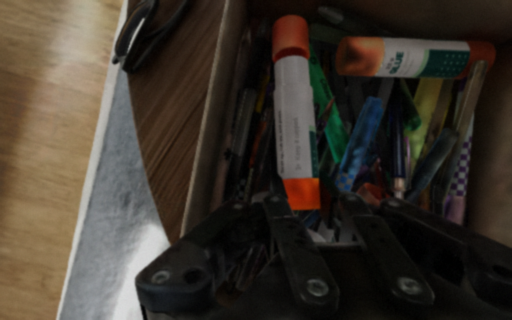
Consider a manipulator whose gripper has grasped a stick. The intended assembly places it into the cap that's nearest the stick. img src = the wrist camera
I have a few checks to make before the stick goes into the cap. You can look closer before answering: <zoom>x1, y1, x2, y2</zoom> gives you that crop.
<zoom>210, 20, 380, 190</zoom>
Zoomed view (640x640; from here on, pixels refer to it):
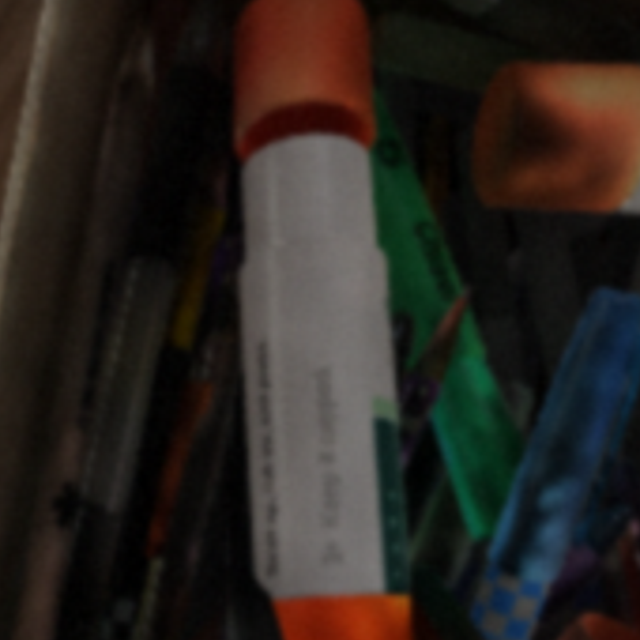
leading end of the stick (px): [305, 169]
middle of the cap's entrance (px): [304, 143]
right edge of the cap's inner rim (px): [369, 136]
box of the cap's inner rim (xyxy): [240, 102, 369, 179]
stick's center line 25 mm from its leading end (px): [313, 298]
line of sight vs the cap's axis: 56°
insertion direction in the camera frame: [-0.01, -0.98, 0.21]
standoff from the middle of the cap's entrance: 8 mm
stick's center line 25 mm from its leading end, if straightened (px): [310, 294]
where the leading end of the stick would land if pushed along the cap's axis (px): [303, 133]

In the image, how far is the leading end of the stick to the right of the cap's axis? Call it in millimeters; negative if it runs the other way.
0

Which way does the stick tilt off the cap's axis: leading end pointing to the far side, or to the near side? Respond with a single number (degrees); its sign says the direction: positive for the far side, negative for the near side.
-4

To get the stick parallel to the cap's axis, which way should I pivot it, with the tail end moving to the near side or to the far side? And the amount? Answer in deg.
4° to the near side

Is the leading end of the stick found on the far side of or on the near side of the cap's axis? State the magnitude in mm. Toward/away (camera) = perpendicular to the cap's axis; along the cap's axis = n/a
3 mm to the near side

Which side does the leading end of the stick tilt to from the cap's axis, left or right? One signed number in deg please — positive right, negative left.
-1

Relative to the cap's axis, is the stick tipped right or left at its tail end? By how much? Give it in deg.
1° right
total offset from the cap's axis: 3 mm
